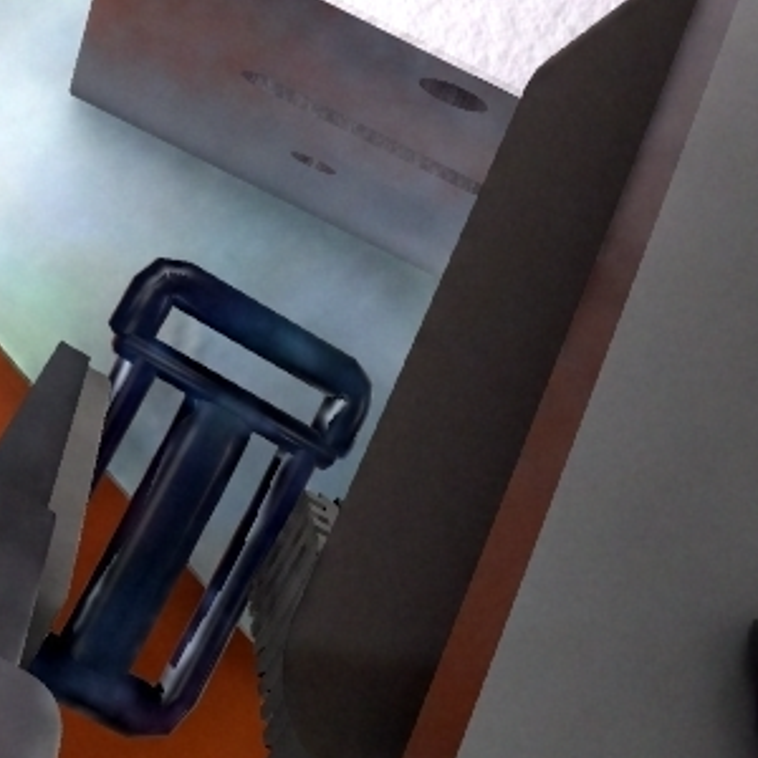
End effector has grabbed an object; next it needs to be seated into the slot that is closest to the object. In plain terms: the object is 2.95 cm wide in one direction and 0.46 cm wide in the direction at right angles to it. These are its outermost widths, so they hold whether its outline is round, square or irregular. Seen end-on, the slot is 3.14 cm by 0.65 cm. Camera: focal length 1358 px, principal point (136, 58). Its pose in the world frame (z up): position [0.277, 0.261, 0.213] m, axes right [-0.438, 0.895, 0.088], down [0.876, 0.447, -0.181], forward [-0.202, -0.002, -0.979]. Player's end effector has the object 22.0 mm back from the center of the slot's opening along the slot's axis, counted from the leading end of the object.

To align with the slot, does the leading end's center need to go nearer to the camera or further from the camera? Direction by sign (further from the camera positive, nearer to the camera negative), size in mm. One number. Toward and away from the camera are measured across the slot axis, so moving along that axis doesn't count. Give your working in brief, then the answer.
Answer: Leading end at (272, 310), slot at (370, 135)
Gap along the axis ≈ 22.0 mm
Pushed straight in, it lands at (357, 124)
Its miss has a component of 4.8 px nearer to the camera
Scale that way ≈ 2.07 px/mm
Offset = 4.8 / 2.07 = 2.3 mm
Answer: +2.3

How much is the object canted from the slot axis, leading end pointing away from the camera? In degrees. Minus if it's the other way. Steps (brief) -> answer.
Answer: If it were straight, the object would be seen about 85° from end-on
It's seen about 85° from end-on
Its back end leans 85 - 85 = 0°
Answer: 0

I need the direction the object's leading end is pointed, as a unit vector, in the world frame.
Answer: [-1.00, 0.05, 0.01]

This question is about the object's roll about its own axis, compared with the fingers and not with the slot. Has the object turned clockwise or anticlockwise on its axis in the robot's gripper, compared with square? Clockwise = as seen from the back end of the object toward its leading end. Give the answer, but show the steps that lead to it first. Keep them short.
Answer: Across its leading end, its midline runs from (163, 246) to (377, 372)
Square in the fingers, that would run from (158, 246) to (385, 374)
So it's rolled about 12° clockwise
Answer: Clockwise

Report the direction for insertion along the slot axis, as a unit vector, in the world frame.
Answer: [-1.00, 0.00, 0.00]

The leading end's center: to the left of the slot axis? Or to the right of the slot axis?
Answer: Left

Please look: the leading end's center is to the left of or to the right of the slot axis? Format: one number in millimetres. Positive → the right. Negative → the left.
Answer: -1.8

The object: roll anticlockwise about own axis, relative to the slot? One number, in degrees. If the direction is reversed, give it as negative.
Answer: -11
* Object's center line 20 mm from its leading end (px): (180, 484)
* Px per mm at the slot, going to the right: 9.3
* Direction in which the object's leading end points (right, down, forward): [0.49, -0.85, 0.19]
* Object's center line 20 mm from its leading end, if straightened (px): (190, 489)
